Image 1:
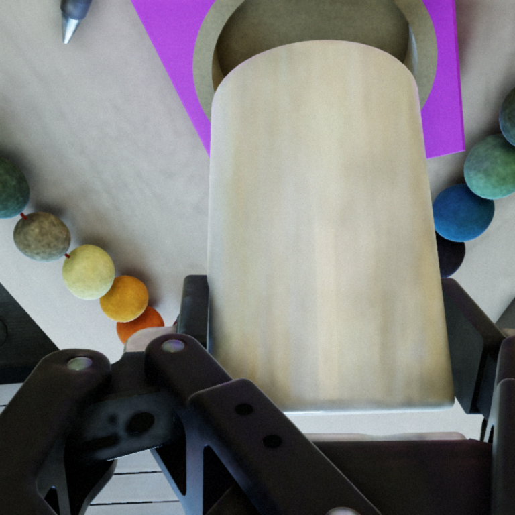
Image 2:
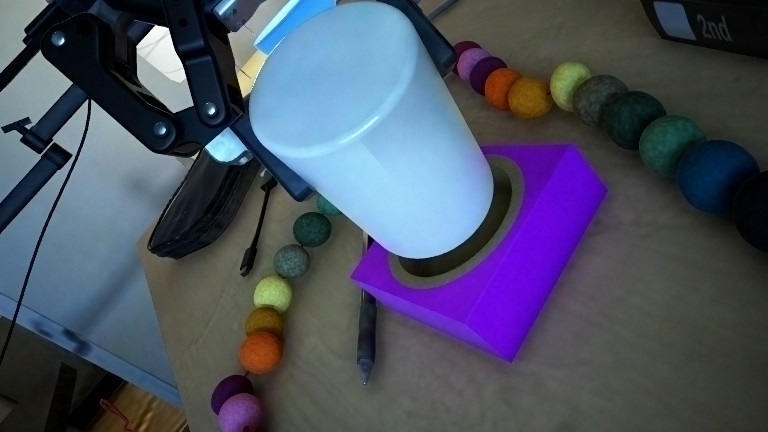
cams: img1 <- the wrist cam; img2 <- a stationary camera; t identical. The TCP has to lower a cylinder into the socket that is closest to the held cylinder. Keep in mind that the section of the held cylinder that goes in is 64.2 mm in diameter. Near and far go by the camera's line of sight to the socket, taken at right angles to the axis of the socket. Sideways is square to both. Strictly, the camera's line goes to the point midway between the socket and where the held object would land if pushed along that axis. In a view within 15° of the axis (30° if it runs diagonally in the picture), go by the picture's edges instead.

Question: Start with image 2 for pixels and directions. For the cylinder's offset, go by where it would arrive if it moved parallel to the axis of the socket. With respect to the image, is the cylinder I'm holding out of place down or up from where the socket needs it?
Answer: down

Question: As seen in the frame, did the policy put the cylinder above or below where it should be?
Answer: Below

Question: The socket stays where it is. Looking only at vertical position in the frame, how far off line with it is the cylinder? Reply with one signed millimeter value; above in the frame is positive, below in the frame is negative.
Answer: -0.7 mm

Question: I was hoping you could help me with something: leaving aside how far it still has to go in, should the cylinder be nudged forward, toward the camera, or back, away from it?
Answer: forward

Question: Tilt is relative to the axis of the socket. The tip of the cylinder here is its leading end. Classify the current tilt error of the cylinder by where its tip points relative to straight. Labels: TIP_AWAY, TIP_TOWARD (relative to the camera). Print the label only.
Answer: TIP_AWAY

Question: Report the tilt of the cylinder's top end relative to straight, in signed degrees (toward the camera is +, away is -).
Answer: +23°
